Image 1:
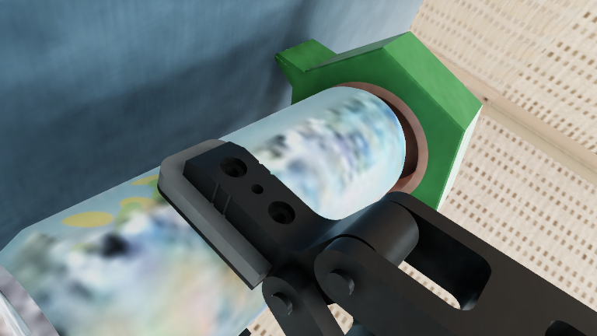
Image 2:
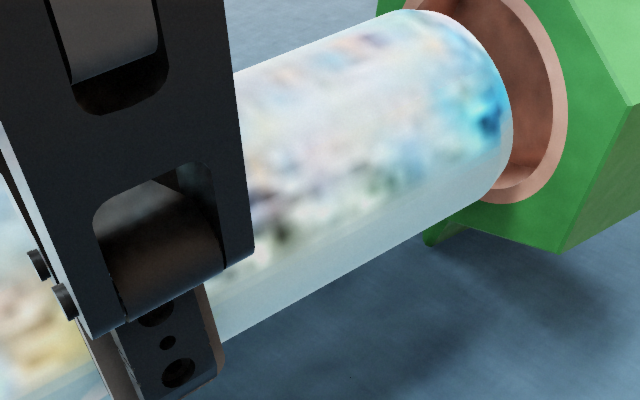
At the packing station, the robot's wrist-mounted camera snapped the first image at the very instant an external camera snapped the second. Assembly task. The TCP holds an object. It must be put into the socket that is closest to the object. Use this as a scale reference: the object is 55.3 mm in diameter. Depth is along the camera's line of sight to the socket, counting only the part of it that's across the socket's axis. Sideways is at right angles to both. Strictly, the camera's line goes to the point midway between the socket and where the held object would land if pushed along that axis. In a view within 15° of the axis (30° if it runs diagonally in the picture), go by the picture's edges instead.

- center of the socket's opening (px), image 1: (361, 146)
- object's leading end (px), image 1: (355, 140)
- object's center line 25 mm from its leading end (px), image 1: (327, 159)
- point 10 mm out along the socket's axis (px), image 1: (352, 155)
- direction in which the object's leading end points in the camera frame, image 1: [0.59, -0.38, 0.71]
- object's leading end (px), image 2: (445, 101)
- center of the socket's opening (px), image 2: (469, 91)
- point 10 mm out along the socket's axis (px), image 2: (442, 101)
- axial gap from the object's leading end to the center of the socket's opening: 4.8 mm
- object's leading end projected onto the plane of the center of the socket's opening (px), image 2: (458, 96)
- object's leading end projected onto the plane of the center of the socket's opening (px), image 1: (360, 136)
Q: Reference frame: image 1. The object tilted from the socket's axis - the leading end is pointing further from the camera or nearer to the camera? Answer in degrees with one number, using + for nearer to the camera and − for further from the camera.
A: +1
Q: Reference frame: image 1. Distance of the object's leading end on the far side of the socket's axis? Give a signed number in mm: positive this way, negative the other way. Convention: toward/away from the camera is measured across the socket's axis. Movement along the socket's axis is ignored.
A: -3.3
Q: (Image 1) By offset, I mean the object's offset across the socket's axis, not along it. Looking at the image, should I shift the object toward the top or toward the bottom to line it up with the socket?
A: Shift it toward the bottom of the image.
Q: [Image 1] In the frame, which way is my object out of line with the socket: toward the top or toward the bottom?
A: top
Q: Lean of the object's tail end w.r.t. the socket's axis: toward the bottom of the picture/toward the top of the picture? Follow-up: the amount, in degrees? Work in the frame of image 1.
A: 5° up
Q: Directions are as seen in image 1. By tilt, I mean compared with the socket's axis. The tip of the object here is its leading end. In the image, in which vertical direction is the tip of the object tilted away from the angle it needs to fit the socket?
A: Down
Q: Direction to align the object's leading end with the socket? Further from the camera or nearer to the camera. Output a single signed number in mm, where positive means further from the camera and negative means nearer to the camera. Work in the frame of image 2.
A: -5.4
